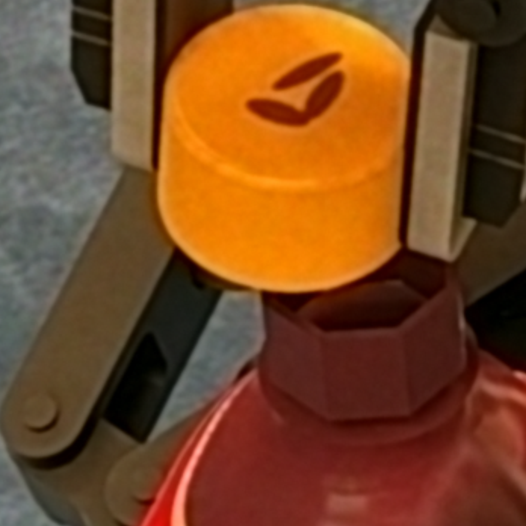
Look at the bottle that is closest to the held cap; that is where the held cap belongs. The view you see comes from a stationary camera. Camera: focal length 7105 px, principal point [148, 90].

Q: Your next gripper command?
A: Swing the held cap's top 7° left, pivoting on its lower end. Shift the held cap 7 mm right and 1 mm closer to the camera. Then push it straight on.
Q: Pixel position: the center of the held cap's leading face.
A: [287, 198]
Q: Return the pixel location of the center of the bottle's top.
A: [358, 265]
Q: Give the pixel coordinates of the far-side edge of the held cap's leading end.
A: [278, 106]
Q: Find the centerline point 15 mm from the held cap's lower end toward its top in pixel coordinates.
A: [292, 108]
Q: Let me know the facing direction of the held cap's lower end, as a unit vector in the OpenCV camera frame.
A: [-0.03, 0.70, 0.71]
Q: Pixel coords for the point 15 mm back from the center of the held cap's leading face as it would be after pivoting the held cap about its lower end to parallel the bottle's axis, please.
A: [277, 109]
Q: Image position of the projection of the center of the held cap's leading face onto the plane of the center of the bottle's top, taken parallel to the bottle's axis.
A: [295, 266]
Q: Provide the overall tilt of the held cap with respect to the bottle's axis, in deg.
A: 7°
